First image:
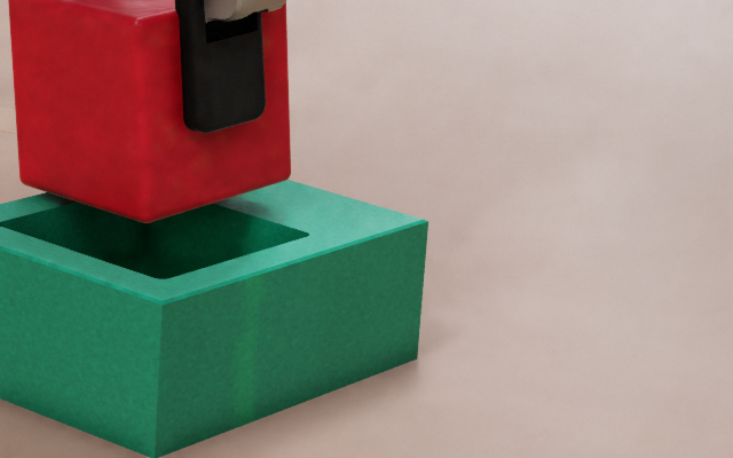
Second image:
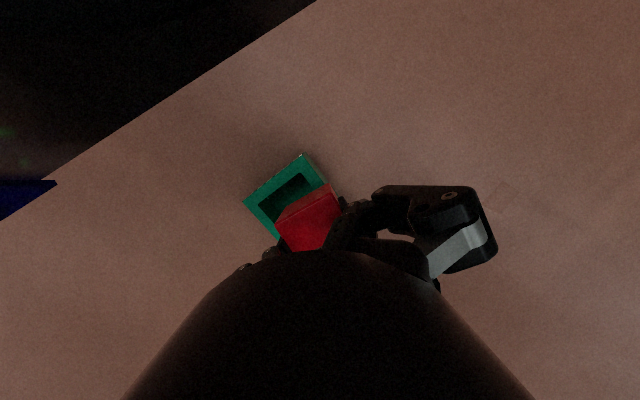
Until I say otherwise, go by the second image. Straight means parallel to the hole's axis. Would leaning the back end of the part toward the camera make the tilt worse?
Yes
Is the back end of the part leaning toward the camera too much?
Yes
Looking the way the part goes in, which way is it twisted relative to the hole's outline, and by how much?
Clockwise, 6°
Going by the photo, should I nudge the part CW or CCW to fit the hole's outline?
Nudge it 6° CCW.
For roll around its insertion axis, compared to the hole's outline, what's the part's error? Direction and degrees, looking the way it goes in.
Clockwise 6°
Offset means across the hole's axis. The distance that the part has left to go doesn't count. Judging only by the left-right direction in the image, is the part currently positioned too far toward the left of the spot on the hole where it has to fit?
No
